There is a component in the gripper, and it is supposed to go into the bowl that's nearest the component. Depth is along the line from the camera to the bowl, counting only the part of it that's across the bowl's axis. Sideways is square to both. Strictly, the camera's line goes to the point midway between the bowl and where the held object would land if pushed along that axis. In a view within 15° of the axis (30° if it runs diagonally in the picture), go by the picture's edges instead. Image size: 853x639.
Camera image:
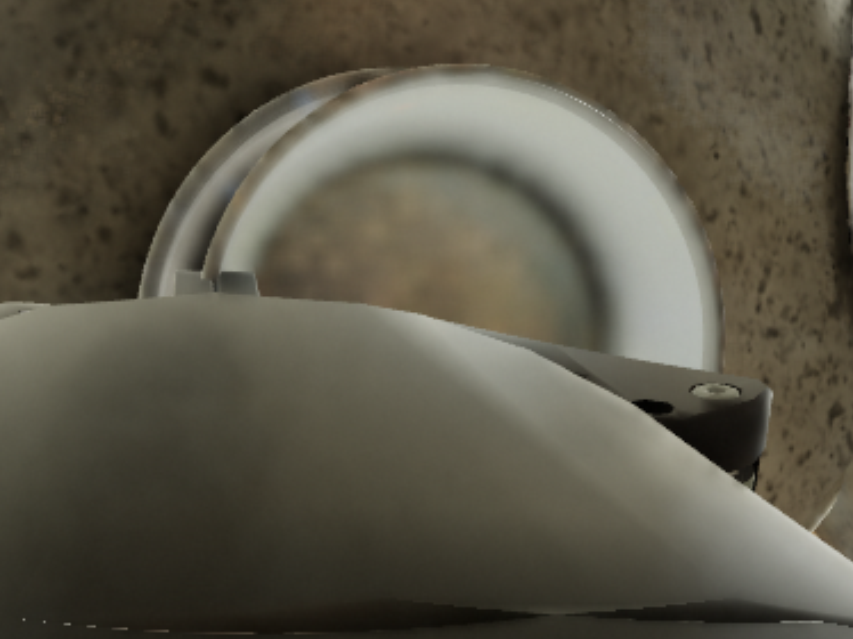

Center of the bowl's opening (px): [409, 332]
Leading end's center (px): [425, 338]
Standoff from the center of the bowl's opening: 11.8 mm
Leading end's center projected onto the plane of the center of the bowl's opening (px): [407, 332]
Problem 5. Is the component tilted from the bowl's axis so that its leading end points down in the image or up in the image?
Down
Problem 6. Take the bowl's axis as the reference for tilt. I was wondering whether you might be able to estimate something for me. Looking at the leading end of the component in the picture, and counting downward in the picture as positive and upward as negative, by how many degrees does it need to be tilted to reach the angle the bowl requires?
-5°
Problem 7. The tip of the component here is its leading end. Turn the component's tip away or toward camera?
toward
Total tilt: 9°
